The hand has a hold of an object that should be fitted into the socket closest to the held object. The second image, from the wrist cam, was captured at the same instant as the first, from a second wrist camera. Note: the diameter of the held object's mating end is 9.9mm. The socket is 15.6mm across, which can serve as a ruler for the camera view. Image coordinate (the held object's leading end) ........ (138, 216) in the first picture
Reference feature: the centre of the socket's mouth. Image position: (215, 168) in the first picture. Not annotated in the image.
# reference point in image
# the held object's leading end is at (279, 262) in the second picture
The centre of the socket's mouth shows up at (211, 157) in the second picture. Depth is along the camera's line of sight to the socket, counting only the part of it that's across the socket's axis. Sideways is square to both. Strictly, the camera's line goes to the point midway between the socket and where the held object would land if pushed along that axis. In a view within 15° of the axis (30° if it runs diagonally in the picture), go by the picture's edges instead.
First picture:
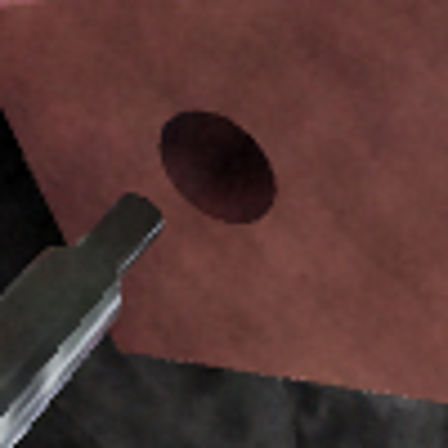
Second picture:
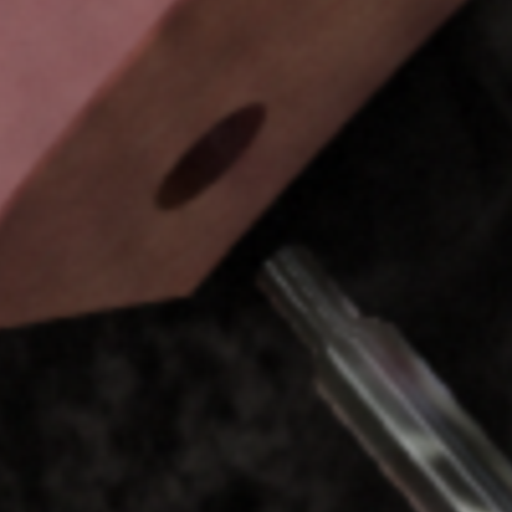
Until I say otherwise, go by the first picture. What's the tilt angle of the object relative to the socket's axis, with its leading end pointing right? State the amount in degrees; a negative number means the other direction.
-2

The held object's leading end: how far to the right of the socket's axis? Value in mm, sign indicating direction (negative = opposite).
-2.5

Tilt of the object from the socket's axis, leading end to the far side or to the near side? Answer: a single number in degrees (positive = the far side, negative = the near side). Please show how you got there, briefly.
Leading end at (138, 216)
20 mm back along its center line: (40, 328)
If it were straight, that would be at (25, 333)
The difference has a component of 12.2 px to the near side
At about 4.97 px/mm, that's 12.2 / 4.97 = 2.5 mm
Its back end leans asin(2.5 / 20) = 7° that way, so its leading end points to the far side
Answer: 7
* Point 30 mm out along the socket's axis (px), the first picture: (60, 333)
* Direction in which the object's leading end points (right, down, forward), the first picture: [0.50, -0.57, 0.65]
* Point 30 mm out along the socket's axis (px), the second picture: (402, 363)
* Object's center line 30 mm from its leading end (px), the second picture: (460, 482)
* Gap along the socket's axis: 13.1 mm
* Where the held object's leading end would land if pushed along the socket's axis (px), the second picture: (199, 175)
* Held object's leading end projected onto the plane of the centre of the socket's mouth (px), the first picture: (202, 150)

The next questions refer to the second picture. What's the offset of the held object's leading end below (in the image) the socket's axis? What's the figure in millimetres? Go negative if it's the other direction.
2.1
